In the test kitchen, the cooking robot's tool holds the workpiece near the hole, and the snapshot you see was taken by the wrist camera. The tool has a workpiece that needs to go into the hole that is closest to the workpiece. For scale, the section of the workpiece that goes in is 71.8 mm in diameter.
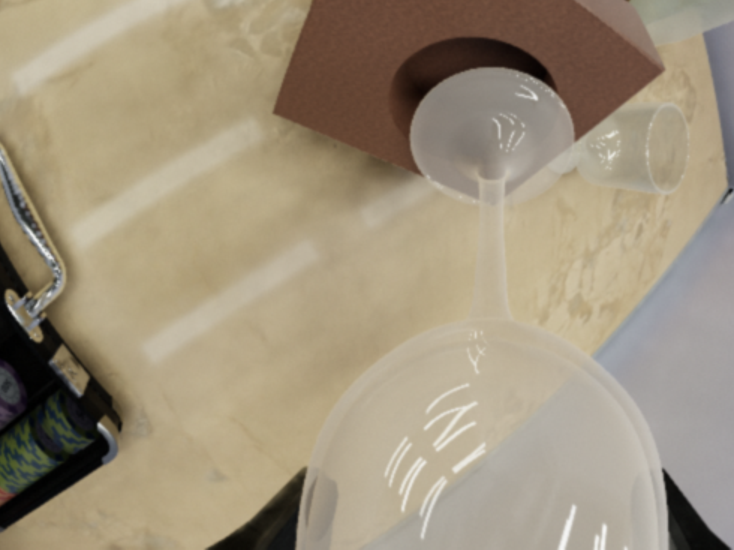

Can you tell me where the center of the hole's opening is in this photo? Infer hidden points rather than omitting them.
(473,109)
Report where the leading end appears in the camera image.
(492,141)
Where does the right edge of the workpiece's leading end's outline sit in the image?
(572,145)
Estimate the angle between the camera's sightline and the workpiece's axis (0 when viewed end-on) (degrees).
33
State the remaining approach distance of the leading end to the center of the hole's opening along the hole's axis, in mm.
9.5 mm
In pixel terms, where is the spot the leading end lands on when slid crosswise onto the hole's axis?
(472,124)
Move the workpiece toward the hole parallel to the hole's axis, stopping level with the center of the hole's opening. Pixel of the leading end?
(492,126)
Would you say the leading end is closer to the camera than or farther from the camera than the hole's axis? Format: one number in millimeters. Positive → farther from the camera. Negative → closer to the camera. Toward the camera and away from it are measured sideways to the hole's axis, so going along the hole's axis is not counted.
10.1
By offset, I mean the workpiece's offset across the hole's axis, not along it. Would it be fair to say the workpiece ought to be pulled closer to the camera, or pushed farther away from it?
pulled
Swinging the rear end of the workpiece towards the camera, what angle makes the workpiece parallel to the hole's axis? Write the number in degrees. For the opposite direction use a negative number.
-14
